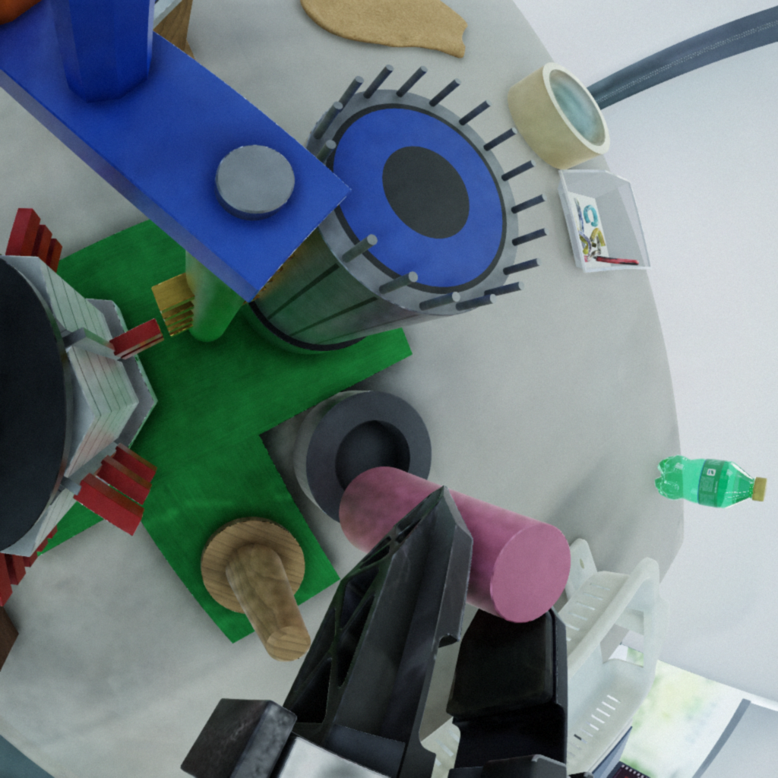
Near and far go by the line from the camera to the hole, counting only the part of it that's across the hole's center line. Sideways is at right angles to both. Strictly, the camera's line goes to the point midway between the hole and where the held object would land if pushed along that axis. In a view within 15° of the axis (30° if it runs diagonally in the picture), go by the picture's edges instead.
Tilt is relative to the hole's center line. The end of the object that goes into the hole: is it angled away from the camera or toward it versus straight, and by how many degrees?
Away from the camera, 12.0°
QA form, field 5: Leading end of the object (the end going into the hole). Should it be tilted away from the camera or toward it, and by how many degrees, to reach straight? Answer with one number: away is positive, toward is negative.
-12.0°
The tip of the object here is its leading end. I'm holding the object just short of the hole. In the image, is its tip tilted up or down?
Down
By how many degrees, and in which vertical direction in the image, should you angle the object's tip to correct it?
3.3° up
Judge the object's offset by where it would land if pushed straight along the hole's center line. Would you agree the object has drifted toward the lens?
Yes
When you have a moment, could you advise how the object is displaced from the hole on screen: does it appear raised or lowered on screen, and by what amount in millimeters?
Lowered, 20.2 mm
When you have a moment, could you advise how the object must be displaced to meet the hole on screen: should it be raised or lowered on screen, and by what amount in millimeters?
Raised, 20.2 mm
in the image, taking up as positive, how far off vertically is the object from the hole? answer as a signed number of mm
-20.2 mm
